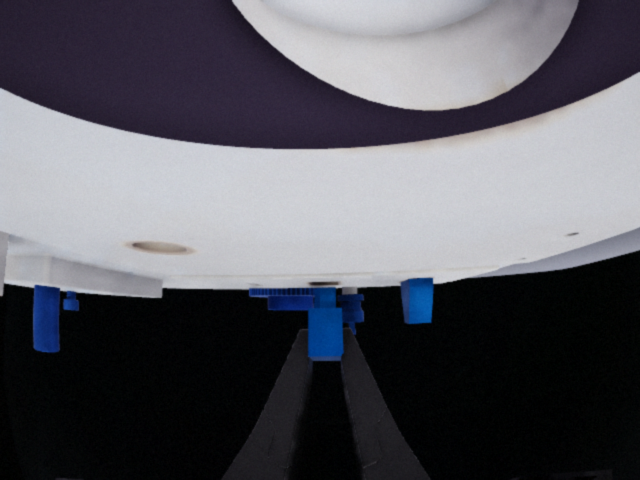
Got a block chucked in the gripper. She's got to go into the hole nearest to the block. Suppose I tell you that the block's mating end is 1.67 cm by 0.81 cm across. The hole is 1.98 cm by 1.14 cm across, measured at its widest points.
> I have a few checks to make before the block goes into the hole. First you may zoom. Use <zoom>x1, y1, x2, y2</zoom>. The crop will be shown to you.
<zoom>270, 250, 390, 370</zoom>
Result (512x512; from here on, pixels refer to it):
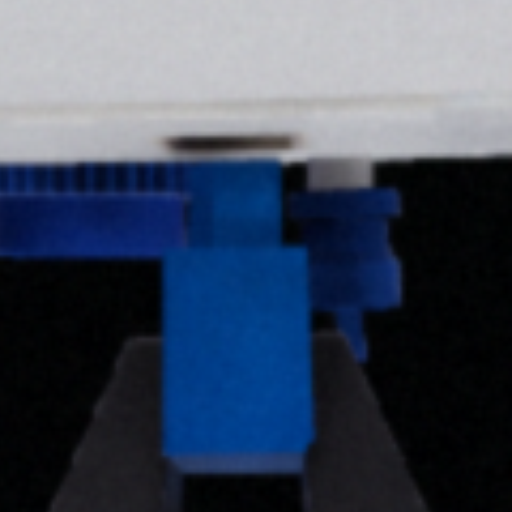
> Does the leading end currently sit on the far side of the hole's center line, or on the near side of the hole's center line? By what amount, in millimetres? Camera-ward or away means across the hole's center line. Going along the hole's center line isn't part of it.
Unclear from this view: probably between 6.0 mm to the near side and 17.0 mm to the far side. I'd look again from closer, or from another side.
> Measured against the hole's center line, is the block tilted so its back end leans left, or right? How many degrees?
0°
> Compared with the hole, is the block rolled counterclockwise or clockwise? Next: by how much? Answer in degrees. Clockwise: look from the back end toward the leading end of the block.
4° clockwise
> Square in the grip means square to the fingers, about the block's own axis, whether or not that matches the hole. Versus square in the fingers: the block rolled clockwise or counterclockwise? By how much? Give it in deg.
3° clockwise
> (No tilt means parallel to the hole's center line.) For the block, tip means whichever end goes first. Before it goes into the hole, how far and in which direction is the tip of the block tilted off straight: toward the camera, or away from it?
14° away from the camera
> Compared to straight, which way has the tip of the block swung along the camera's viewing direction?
Away from the camera
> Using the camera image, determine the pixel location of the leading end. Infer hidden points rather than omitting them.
(234, 186)
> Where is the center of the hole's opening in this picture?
(230, 144)
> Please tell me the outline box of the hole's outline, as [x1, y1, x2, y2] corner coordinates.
[162, 134, 291, 151]
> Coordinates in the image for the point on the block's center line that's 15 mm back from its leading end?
(236, 345)
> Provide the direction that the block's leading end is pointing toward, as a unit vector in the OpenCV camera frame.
[-0.01, -0.89, 0.45]
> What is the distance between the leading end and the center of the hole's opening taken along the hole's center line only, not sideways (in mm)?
4.0
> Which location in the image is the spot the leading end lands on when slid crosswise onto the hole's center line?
(231, 186)
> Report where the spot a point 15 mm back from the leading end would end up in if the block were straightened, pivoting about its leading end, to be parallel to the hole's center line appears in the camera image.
(237, 347)
